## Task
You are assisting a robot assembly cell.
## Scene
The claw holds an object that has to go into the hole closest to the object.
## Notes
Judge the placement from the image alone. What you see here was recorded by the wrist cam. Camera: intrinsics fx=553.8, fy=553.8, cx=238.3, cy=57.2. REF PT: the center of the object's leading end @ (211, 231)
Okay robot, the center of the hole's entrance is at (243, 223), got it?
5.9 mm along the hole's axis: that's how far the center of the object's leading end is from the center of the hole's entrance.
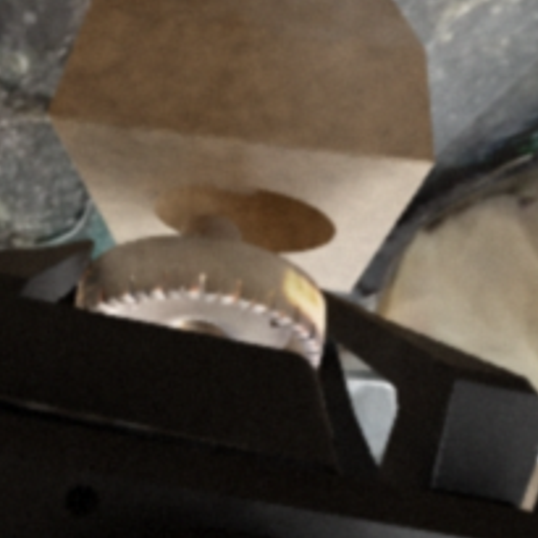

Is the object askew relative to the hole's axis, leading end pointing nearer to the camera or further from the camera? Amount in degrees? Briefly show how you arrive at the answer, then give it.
If it were straight, the object would be seen about 72° from end-on
It's seen about 57° from end-on
Its rear end leans 72 - 57 = 15° nearer to the camera, so its leading end points further from the camera
Final answer: 15 deg further
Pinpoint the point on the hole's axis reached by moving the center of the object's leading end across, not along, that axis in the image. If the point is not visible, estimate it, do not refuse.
(241, 240)
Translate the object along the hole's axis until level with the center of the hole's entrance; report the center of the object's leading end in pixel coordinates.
(214, 213)
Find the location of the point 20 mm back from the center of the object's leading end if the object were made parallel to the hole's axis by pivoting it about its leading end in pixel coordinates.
(200, 296)
